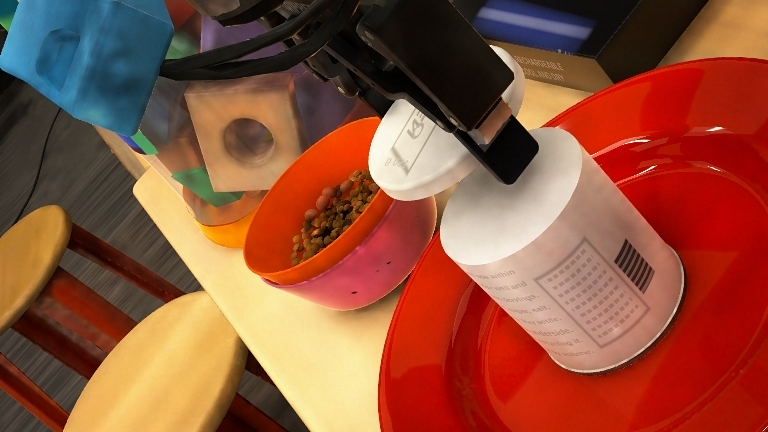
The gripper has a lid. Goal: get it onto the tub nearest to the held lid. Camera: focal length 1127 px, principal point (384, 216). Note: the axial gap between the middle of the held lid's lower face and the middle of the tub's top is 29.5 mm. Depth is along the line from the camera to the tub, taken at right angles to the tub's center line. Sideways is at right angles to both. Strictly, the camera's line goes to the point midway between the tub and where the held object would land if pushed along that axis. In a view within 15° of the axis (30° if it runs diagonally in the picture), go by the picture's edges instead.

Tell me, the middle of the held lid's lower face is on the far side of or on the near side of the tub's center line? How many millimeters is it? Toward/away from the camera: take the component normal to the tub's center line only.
24.6 mm to the far side
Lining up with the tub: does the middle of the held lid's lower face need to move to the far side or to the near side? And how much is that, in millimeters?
24.6 mm to the near side
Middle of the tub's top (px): (508, 193)
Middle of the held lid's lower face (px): (449, 127)
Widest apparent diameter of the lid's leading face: 184 px
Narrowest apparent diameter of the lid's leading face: 91 px
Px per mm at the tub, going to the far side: 1.3
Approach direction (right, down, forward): [0.63, 0.60, 0.50]
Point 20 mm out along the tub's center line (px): (480, 164)
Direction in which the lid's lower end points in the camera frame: [0.64, 0.58, 0.50]
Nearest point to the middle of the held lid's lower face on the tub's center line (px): (467, 150)
